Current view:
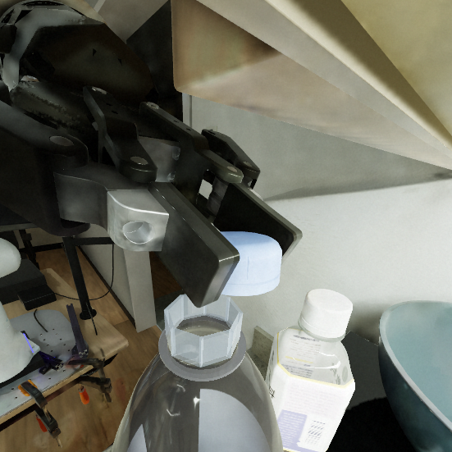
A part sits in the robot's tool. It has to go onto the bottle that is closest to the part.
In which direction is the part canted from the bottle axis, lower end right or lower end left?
Right

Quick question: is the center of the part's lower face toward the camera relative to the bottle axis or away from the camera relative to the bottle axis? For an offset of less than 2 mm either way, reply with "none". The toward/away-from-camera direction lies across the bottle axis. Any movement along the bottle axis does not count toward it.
Away

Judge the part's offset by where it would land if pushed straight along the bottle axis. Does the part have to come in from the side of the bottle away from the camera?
Yes

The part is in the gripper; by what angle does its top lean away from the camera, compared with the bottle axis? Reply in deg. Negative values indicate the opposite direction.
6

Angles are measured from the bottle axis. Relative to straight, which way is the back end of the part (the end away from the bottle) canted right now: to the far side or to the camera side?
Far side

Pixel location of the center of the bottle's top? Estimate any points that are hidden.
(204, 311)

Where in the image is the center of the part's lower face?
(235, 277)

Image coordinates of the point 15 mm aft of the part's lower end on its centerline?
(237, 237)

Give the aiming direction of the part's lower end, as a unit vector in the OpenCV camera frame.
[-0.02, 0.94, 0.33]

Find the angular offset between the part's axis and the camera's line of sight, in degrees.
68°

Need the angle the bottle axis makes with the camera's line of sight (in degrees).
53°

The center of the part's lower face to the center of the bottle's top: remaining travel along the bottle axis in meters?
0.0079 m

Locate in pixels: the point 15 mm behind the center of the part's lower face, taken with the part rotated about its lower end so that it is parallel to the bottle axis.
(238, 238)

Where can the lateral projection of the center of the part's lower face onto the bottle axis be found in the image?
(204, 291)

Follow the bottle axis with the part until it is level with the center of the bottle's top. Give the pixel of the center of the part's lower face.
(233, 294)

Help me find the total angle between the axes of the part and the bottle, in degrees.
7°
